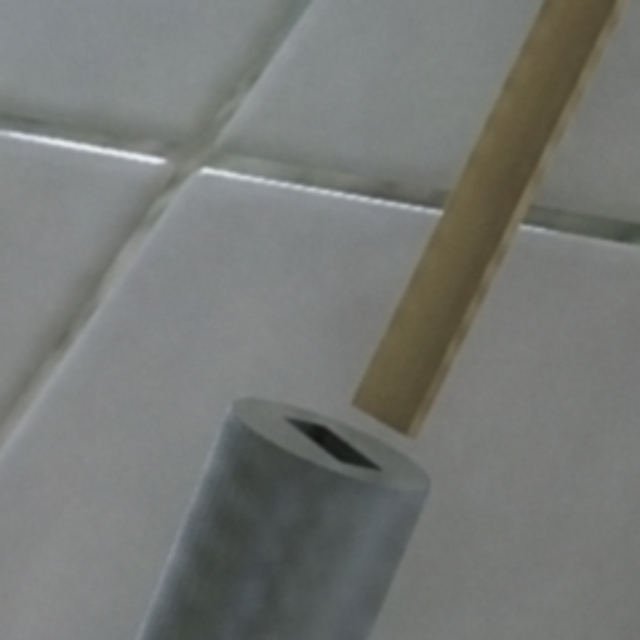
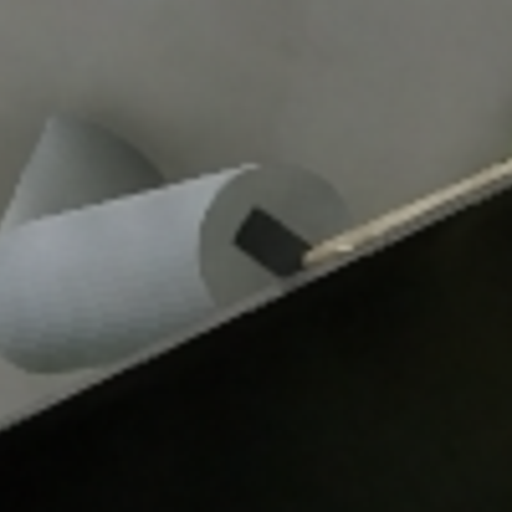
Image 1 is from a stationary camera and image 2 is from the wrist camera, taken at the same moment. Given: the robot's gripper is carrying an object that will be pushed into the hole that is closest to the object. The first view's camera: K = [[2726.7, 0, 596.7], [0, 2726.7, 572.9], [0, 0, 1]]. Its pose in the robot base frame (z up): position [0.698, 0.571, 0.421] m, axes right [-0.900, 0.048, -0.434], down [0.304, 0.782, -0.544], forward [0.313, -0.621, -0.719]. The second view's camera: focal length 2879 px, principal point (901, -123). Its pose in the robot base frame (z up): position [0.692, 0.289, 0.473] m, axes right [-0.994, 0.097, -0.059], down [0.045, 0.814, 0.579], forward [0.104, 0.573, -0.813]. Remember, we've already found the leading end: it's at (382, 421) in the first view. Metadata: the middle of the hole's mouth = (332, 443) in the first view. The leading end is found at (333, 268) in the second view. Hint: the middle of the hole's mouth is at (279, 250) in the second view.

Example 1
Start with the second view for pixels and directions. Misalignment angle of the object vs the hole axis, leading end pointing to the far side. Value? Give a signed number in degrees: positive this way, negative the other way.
-3

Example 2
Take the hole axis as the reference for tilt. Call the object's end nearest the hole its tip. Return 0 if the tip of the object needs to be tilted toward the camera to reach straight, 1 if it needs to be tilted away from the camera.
1

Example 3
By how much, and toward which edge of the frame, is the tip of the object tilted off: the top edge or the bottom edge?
7° toward the bottom edge

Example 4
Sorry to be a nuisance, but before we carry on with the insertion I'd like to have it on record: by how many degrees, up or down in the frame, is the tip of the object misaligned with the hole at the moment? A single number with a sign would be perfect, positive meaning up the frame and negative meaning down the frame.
-7°

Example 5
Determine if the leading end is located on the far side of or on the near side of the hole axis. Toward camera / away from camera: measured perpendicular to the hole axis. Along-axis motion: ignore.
far side

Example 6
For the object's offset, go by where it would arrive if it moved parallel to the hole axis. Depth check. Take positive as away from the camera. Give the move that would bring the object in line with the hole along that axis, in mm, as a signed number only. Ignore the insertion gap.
-2.9

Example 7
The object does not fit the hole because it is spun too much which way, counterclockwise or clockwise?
counterclockwise
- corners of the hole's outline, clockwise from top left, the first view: (280, 415), (323, 425), (384, 471), (340, 462)
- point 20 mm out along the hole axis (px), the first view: (441, 173)
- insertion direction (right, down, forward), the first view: [-0.39, 0.89, 0.23]
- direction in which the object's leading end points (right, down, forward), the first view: [-0.44, 0.89, 0.12]
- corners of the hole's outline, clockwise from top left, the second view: (254, 203), (327, 257), (304, 296), (230, 242)
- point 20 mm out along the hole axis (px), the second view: (392, 227)
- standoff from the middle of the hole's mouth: 3.3 mm
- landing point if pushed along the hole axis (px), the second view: (315, 272)
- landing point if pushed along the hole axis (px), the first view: (364, 466)

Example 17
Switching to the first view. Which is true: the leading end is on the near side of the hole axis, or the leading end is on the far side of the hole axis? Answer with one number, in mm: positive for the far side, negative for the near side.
-2.7
